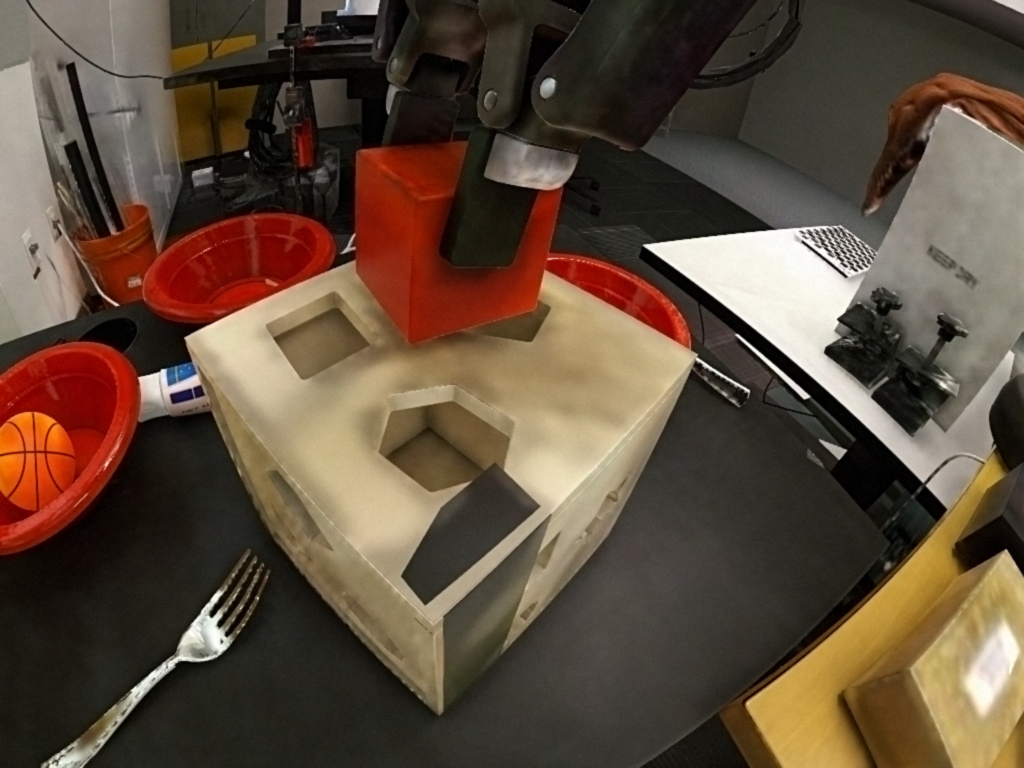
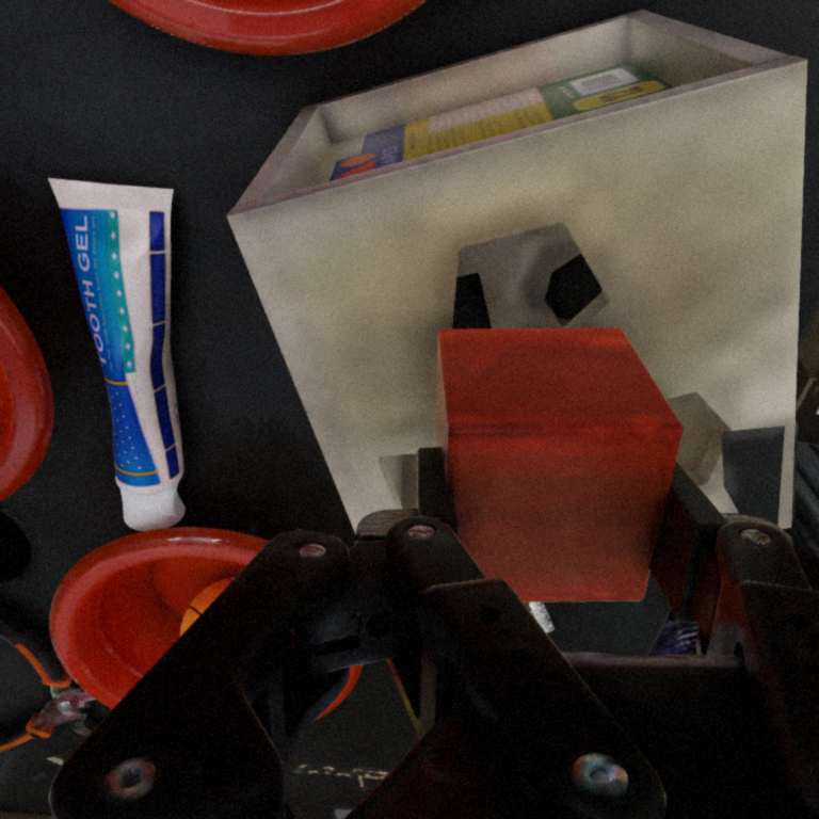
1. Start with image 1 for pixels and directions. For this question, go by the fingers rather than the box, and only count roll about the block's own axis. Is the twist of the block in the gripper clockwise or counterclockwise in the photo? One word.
counterclockwise

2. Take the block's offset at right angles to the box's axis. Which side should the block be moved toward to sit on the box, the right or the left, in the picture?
right

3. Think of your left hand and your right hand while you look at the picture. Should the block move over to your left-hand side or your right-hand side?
It should move over to the right-hand side.

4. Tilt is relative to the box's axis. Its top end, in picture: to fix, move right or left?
left

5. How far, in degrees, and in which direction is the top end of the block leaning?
2° to the right

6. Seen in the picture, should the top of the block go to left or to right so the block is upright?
left

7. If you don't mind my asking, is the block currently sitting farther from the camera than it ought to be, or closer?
farther

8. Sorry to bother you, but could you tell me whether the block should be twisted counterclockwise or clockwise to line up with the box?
Counterclockwise
